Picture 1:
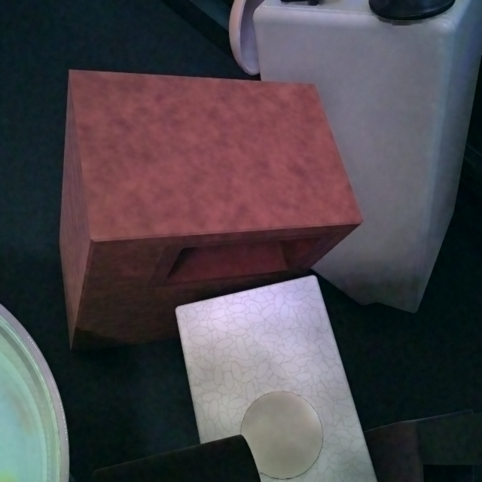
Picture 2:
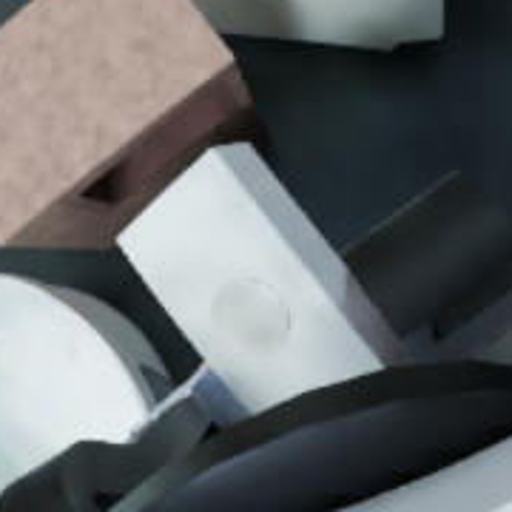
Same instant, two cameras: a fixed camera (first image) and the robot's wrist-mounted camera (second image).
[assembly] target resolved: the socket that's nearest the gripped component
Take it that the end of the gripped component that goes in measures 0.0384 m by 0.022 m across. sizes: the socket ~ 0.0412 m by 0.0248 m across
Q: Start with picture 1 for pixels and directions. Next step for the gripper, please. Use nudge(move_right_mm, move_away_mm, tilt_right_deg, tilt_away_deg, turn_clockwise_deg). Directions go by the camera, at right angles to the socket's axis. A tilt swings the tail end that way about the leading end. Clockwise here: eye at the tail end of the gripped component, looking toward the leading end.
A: nudge(1.4, -1.9, 0, -2, 21)

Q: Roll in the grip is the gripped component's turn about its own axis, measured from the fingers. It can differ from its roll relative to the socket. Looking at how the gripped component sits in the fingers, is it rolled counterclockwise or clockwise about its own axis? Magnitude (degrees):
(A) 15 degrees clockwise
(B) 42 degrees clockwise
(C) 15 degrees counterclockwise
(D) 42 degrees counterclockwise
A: C

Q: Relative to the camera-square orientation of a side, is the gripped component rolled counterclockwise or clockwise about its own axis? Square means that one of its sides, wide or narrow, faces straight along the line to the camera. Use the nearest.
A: clockwise
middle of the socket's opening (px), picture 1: (241, 260)
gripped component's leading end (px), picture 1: (246, 299)
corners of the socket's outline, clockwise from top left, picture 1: (182, 248), (322, 237), (287, 270), (163, 283)
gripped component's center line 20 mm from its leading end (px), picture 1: (263, 370)
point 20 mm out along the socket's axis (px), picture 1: (258, 327)
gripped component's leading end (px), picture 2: (180, 189)
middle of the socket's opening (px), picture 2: (156, 153)
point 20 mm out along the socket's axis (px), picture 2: (200, 215)
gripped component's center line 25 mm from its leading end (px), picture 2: (238, 266)
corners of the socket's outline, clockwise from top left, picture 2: (77, 196), (209, 92), (227, 117), (114, 204)
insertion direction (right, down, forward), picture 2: [-0.61, -0.78, 0.16]
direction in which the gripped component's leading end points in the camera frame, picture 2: [-0.62, -0.77, 0.14]
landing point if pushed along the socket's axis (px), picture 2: (157, 156)
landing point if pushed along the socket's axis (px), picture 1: (237, 263)

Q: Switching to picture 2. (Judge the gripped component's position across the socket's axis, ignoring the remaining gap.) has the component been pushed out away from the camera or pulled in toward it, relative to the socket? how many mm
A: pushed out away from the camera, 2.3 mm

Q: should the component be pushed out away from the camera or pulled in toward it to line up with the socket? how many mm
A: pulled in toward the camera, 2.3 mm
